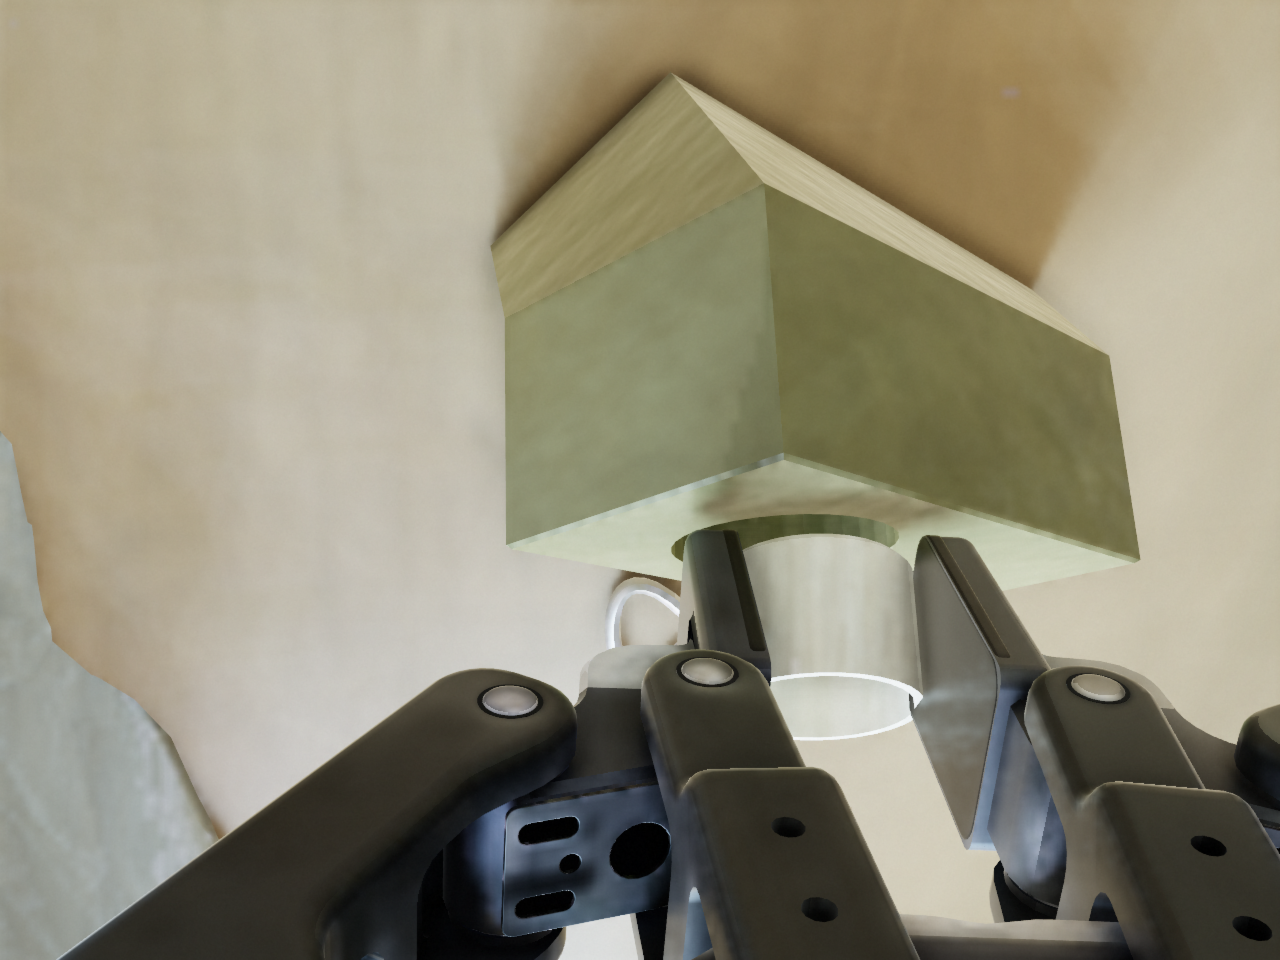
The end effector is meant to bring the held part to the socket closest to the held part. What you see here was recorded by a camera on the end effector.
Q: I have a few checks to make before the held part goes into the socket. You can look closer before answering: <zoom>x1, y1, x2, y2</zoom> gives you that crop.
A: <zoom>570, 250, 1120, 800</zoom>
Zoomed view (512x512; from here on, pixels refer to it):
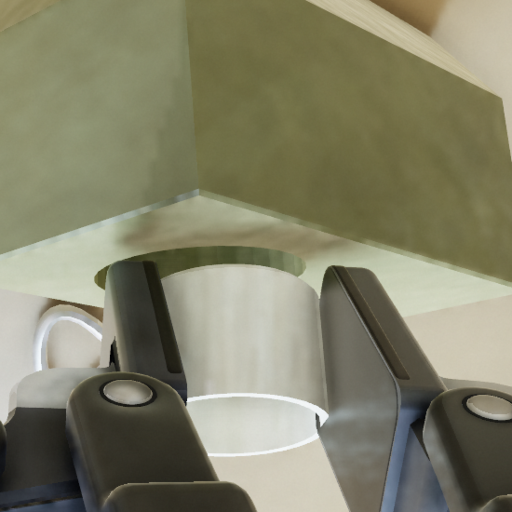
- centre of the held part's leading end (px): (225, 301)
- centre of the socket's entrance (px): (199, 275)
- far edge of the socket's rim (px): (202, 299)
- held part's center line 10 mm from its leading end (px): (229, 367)
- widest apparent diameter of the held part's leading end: 184 px
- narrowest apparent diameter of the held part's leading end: 75 px
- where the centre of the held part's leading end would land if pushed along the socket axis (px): (222, 256)
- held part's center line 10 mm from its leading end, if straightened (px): (231, 371)
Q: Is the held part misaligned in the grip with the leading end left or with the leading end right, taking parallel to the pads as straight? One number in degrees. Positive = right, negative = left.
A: -0.6
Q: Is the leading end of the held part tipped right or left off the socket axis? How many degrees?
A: 1.2° right
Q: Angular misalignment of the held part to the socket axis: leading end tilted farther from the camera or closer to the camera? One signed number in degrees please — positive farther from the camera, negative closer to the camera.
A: 11.4
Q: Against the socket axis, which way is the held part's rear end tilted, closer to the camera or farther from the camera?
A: closer
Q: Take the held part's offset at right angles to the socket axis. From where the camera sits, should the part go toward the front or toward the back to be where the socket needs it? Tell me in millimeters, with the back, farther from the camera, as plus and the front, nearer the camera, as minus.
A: +9.7 mm
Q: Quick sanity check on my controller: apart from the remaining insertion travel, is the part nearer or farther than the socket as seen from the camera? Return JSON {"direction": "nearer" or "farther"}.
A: {"direction": "nearer"}
